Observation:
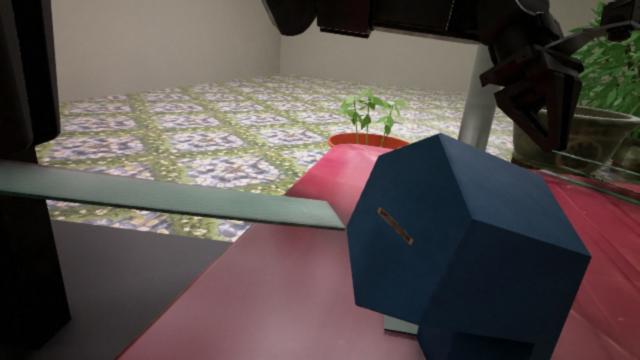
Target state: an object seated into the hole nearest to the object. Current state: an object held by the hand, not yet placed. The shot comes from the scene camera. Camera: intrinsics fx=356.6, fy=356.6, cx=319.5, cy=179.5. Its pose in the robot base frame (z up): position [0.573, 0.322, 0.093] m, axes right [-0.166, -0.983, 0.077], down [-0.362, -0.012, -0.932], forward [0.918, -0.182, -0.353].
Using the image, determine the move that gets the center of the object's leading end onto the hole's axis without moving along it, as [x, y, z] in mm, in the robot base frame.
[0.3, -0.5, 1.6]
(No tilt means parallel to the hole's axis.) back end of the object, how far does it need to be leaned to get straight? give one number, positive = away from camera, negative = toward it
-7.4°
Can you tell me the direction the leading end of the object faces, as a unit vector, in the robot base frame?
[0.03, -0.99, -0.16]
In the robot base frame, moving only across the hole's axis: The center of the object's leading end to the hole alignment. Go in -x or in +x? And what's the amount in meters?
0.000 m
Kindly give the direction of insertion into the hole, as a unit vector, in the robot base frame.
[0.10, -0.94, -0.32]
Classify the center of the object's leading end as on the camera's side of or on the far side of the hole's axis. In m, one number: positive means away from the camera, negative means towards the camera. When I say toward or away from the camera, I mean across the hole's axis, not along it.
0.000
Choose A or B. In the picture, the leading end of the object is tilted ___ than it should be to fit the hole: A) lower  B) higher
B
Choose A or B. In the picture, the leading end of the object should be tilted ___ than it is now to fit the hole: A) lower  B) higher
A
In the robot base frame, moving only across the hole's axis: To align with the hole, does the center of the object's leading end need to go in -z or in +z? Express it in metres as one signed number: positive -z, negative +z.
-0.002
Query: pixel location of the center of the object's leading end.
[337, 215]
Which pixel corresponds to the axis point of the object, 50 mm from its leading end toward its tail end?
[122, 186]
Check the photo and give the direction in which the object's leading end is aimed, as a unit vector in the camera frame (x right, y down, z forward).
[0.95, 0.15, 0.26]
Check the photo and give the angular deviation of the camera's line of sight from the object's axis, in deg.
71.4°
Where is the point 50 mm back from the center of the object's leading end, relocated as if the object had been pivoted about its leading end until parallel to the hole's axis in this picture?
[123, 156]
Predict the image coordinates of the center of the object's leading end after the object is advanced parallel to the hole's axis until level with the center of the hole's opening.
[391, 229]
